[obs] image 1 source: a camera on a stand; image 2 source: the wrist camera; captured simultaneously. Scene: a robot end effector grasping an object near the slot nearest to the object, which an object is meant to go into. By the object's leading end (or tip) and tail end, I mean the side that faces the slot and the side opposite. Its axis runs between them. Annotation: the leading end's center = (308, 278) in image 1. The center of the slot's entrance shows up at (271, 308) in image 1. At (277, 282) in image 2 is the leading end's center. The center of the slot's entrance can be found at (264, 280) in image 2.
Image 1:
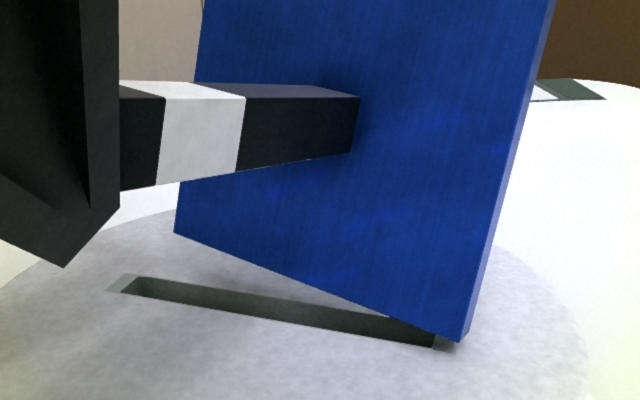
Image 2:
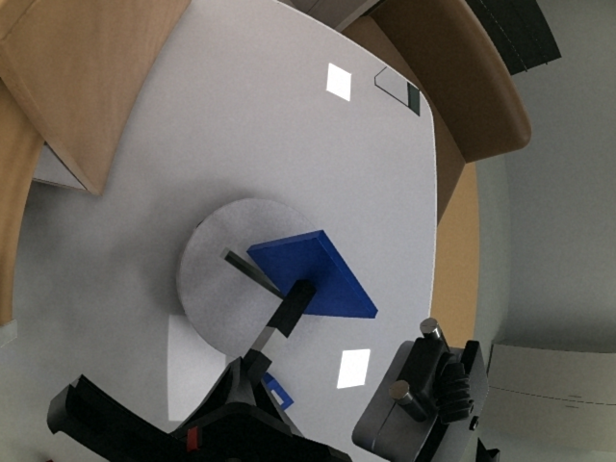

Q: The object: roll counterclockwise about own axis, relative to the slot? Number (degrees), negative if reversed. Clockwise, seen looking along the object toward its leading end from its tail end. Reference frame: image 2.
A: -11.0

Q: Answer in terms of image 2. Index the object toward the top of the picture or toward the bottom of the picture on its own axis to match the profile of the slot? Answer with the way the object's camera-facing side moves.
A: Down

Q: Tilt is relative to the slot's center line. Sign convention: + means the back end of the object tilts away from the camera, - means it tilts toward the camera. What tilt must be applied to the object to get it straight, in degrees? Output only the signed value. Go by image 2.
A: -11.8

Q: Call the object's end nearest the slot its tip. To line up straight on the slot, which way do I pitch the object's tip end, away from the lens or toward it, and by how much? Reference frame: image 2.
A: Away from the lens, 11.8°

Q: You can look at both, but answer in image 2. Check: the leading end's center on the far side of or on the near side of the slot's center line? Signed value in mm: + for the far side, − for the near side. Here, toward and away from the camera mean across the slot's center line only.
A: 9

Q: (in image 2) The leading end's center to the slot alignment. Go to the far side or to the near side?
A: Near side

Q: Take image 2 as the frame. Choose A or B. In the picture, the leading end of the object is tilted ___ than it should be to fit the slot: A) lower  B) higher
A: A

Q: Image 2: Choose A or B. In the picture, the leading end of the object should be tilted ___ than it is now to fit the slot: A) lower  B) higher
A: B
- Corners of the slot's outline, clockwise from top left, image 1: (119, 292), (139, 275), (438, 325), (431, 348)
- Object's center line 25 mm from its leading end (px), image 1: (328, 175)
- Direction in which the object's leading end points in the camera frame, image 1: [-0.18, 0.95, 0.25]
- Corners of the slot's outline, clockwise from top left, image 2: (230, 249), (300, 299), (295, 308), (223, 258)
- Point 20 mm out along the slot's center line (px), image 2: (273, 282)
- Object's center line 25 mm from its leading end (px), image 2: (297, 281)
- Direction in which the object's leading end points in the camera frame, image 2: [-0.69, 0.16, 0.70]
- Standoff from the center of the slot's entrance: 7 mm
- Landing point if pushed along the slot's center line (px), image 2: (273, 281)
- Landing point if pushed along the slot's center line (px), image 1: (308, 304)

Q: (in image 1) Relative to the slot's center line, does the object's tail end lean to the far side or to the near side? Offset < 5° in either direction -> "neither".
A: Far side

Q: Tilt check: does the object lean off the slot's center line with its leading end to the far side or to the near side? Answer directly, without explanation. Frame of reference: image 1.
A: Near side
